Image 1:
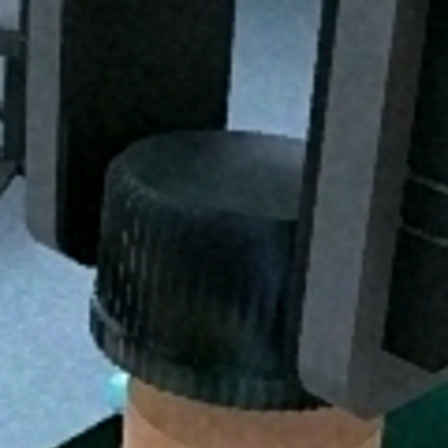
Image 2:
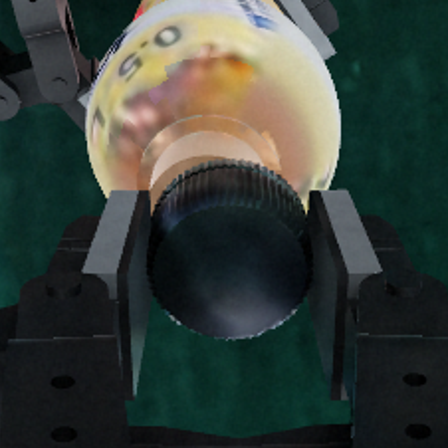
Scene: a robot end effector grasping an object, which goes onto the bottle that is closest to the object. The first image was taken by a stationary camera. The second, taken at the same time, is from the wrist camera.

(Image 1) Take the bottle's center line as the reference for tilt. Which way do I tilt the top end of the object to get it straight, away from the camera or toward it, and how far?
Toward the camera, 2 degrees
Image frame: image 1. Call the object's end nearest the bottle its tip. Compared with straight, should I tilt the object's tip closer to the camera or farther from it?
Farther from the camera.
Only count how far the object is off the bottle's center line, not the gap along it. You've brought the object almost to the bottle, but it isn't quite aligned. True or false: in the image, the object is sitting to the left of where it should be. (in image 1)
True
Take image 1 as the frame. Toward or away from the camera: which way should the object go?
Toward the camera
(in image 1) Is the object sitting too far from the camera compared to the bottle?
Yes
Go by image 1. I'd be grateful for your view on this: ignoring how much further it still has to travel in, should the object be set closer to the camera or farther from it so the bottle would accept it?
closer
